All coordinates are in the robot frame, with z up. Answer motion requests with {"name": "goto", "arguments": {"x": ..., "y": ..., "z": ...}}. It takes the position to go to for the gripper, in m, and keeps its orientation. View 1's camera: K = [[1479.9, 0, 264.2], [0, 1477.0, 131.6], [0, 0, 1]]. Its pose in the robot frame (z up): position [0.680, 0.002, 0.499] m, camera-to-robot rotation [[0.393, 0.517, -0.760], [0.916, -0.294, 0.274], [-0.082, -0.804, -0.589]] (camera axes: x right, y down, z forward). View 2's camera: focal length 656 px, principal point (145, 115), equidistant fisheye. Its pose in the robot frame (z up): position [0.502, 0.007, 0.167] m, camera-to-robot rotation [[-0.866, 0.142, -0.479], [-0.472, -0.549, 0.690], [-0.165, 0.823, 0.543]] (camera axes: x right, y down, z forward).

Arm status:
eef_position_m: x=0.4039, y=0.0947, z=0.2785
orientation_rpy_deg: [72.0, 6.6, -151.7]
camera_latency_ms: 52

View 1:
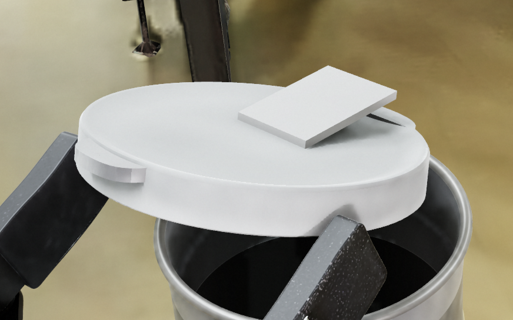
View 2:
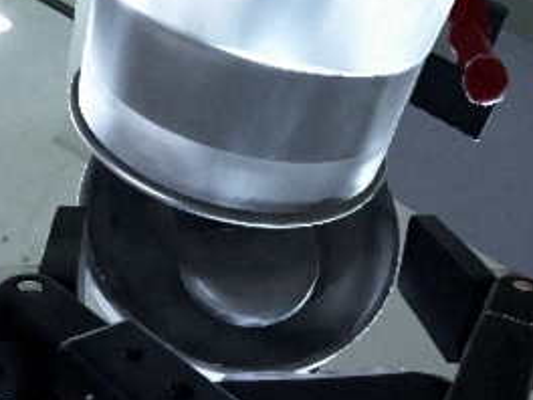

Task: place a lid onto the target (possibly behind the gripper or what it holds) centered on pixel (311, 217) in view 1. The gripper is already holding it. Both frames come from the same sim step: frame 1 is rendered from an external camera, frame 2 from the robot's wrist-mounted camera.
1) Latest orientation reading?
[72.0, 6.6, -151.7]
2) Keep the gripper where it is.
{"name": "goto", "arguments": {"x": 0.4039, "y": 0.0947, "z": 0.2785}}
